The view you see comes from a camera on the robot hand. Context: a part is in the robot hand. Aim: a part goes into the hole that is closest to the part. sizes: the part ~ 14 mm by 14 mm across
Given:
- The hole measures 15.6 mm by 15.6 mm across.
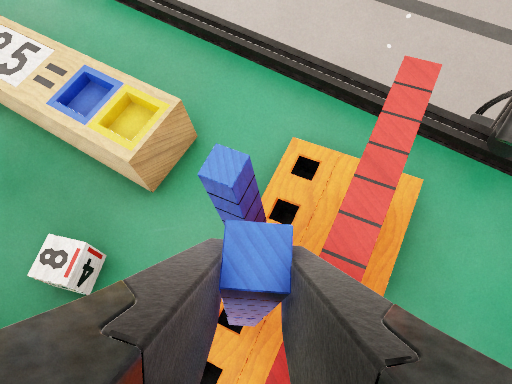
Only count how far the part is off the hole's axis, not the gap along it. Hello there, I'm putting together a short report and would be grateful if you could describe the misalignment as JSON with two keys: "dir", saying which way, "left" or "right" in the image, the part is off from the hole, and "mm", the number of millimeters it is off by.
{"dir": "right", "mm": 9}
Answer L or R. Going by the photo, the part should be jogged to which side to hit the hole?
L
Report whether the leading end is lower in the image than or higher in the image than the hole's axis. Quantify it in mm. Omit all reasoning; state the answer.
2 mm lower
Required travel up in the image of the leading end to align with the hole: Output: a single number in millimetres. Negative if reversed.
2
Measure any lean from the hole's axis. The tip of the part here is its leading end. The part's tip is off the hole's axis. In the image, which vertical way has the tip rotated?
Up
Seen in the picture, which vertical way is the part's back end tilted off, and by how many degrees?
Down, 5°
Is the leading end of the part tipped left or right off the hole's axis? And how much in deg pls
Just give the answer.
10 deg left
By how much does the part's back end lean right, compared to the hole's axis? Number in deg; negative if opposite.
10
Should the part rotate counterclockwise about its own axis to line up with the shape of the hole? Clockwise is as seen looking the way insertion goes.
no
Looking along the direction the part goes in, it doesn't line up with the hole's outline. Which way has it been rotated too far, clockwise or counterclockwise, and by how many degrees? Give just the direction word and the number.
counterclockwise 22
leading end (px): [242, 311]
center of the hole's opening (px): [233, 315]
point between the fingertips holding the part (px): [255, 252]
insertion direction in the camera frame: [0.12, 0.44, 0.89]
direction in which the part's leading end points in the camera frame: [-0.05, 0.37, 0.93]
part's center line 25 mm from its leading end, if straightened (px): [234, 302]
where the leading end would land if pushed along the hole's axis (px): [248, 318]
